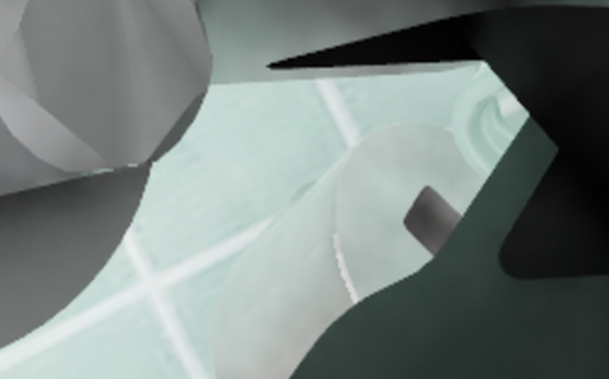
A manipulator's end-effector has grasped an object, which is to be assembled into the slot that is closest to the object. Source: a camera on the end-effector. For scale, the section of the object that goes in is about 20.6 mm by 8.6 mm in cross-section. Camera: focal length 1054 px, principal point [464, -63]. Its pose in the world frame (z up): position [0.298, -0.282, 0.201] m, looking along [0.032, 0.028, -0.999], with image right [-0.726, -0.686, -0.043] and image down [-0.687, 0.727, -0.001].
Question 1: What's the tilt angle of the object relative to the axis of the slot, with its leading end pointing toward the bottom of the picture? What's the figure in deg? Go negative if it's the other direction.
-25

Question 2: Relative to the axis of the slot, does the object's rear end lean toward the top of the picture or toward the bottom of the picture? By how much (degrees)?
25° down

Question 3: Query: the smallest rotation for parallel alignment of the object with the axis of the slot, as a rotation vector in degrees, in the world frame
[12, 10, 21]

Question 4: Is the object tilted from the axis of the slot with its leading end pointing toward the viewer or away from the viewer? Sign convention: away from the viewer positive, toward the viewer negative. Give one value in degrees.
+8

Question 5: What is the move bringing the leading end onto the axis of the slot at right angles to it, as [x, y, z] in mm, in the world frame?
[-12.1, 1.7, 3.1]

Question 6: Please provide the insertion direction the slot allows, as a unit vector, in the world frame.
[0.01, 0.89, -0.45]

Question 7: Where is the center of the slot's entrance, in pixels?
[470, 258]

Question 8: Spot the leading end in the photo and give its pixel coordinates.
[469, 133]

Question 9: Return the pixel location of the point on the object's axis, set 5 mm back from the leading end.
[498, 128]

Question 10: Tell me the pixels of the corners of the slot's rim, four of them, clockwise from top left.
[427, 182], [539, 292], [517, 339], [398, 221]

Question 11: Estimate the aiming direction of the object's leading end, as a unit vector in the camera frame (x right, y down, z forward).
[-0.75, 0.24, 0.61]

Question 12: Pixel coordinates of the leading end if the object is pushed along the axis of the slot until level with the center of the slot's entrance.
[416, 181]

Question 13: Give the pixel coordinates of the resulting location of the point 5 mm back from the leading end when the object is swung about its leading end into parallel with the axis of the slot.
[492, 112]

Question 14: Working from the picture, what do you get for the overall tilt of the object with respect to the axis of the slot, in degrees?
26
